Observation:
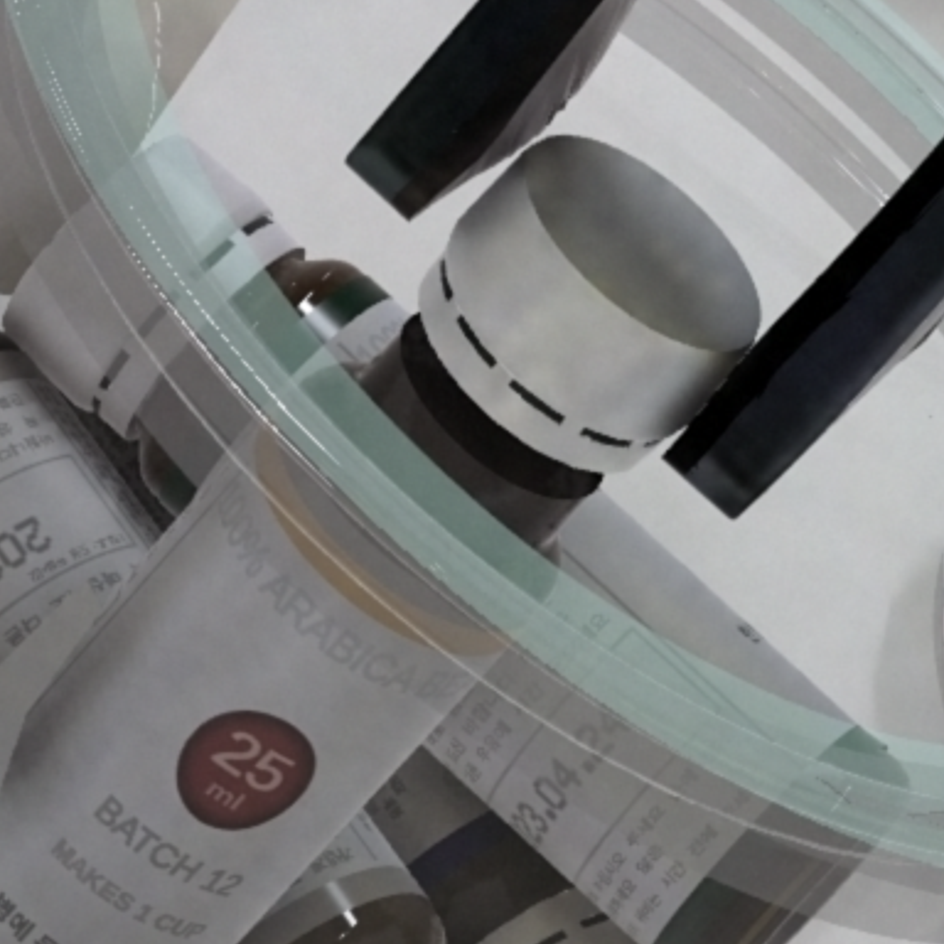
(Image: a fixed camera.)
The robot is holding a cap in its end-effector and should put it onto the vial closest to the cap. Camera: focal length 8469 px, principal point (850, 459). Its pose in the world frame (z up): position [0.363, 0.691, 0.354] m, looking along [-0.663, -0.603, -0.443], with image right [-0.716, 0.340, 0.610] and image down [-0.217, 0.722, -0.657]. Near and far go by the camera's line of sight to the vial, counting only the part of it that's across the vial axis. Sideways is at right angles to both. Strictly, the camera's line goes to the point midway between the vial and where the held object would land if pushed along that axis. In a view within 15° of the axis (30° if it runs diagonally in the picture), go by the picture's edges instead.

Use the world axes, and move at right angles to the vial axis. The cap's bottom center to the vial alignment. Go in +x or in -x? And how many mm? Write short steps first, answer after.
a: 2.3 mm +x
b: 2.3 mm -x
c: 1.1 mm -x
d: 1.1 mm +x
Move right ≈ 0.1 mm, along [-0.70, 0.71, 0.00]
Move away from the camera ≈ -1.6 mm, along [-0.71, -0.70, 0.00]
x: 0.1 × -0.7 + -1.6 × -0.71 = 1.1 mm
Answer: d

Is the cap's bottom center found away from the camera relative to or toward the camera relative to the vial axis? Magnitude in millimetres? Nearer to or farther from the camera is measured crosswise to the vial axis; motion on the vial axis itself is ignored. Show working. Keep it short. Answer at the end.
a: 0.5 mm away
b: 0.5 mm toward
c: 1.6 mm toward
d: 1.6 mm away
Bottom at (534, 367), vial at (503, 403)
Gap along the axis ≈ 3.0 mm
Pushed straight on, it lands at (509, 394)
Its miss has a component of 10.6 px away from the camera
Scale that way ≈ 6.45 px/mm
Offset = 10.6 / 6.45 = 1.6 mm
Answer: d

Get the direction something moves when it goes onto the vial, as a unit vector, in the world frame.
[0.00, 0.00, -1.00]

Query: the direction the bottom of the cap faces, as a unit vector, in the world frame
[-0.01, 0.00, -1.00]

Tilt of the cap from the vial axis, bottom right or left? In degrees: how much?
right, 1 deg

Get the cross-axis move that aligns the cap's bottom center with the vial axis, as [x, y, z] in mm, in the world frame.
[1.1, 1.2, 0.0]

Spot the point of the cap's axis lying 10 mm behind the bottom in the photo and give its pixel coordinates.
(616, 273)

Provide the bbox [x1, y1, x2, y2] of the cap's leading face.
[417, 260, 650, 473]

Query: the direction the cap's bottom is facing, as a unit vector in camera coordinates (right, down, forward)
[-0.60, 0.66, 0.45]

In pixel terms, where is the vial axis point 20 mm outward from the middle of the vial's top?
(670, 216)

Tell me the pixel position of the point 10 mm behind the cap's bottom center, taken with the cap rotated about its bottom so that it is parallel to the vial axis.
(617, 274)
